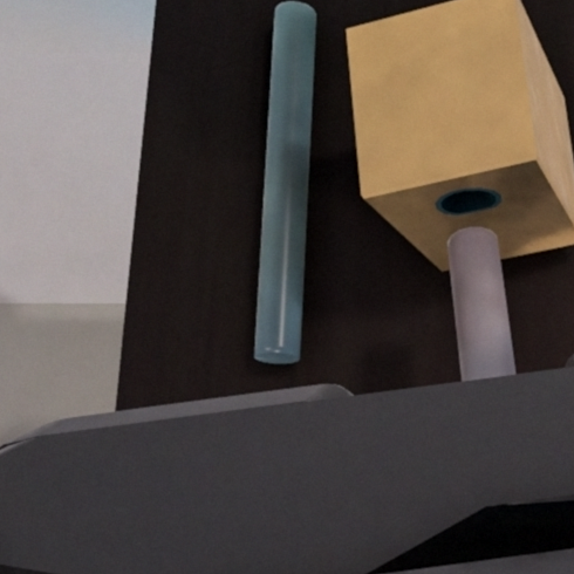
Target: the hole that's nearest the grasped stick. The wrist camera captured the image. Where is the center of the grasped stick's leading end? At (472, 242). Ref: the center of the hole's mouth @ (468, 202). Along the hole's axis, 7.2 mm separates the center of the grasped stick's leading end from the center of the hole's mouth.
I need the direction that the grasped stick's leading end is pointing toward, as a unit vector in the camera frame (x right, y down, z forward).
[-0.12, -0.87, 0.48]
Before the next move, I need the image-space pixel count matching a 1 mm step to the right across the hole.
6.5
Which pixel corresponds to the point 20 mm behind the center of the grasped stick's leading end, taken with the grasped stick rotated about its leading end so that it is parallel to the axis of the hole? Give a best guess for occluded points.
(487, 370)
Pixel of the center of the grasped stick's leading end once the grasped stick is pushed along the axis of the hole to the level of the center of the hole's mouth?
(467, 198)
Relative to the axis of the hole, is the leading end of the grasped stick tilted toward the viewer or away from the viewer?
Away
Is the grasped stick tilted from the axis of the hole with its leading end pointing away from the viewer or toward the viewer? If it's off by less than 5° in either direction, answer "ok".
Away
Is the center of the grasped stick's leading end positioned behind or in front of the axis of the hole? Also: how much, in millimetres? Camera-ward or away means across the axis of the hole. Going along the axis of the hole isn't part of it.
In front, 2 mm
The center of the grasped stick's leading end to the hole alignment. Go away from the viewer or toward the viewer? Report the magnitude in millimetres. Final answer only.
Away, 2 mm
